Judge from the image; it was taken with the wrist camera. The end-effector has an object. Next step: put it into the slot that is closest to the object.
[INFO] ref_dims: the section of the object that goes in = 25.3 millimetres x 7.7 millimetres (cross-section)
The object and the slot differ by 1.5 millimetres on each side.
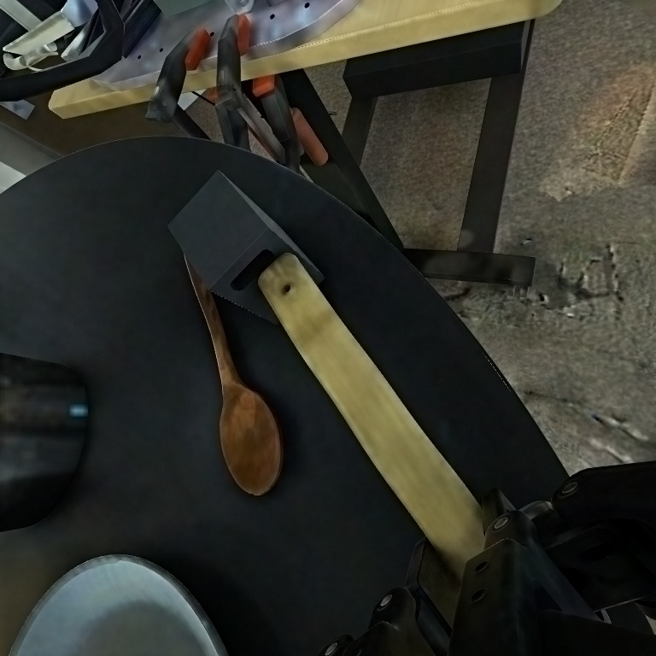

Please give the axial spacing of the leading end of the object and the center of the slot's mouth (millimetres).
2.5 mm
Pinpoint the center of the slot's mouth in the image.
[252, 270]
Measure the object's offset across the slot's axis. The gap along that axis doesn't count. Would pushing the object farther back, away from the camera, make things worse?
Yes
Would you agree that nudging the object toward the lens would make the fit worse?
No
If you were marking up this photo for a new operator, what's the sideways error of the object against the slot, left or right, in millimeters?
Right, 10.4 mm
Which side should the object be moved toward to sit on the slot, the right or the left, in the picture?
left
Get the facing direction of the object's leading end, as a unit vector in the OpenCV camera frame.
[-0.51, -0.72, 0.48]
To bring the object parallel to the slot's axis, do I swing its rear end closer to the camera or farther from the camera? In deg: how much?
closer, 1°
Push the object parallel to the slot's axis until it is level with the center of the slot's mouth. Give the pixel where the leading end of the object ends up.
[271, 262]
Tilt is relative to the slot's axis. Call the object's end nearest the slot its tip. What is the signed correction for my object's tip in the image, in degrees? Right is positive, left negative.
-3°
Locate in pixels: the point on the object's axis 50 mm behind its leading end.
[321, 334]
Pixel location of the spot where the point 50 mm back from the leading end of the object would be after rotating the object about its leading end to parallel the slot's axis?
[326, 330]
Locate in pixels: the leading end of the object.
[273, 265]
